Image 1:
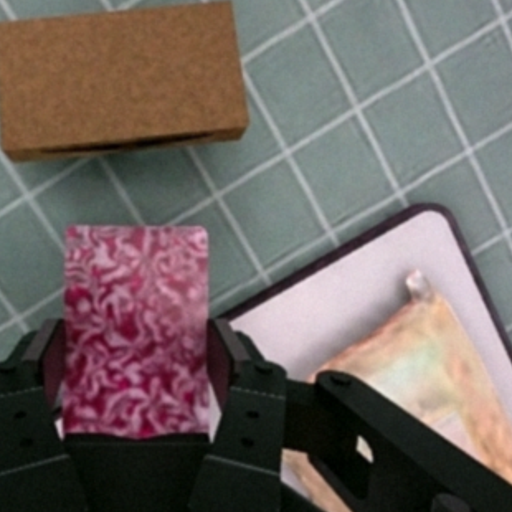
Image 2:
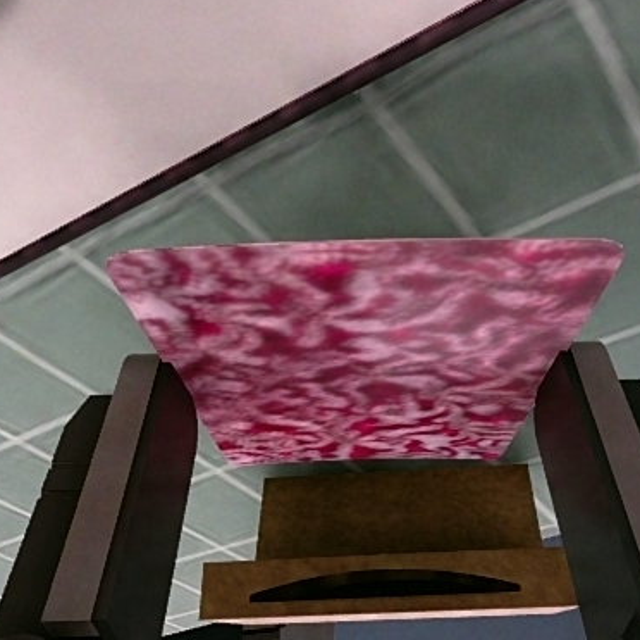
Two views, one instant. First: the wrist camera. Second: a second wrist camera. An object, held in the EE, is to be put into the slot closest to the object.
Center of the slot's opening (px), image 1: x=127, y=145
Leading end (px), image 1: x=136, y=225
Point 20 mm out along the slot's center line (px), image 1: x=133, y=200
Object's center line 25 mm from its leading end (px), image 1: x=136, y=288
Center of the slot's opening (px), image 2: x=382, y=583
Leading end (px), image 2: x=365, y=460
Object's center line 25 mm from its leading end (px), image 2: x=365, y=423
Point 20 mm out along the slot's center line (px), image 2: x=373, y=576
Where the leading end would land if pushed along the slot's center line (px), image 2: x=376, y=483
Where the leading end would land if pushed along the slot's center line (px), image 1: x=129, y=166

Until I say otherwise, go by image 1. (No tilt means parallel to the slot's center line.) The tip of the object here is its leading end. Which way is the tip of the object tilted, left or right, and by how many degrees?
Right, 6 degrees

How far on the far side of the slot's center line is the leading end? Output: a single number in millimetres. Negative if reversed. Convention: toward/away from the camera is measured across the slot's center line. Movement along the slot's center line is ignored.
21.4

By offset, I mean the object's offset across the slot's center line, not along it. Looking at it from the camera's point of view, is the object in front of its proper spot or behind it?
behind

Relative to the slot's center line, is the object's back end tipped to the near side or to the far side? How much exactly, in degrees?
2° to the far side

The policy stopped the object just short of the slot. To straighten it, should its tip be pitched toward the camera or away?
Its tip should be pitched away from the camera.

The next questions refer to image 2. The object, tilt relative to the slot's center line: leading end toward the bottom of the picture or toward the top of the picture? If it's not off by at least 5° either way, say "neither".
neither

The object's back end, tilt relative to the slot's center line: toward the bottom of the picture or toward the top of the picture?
Up
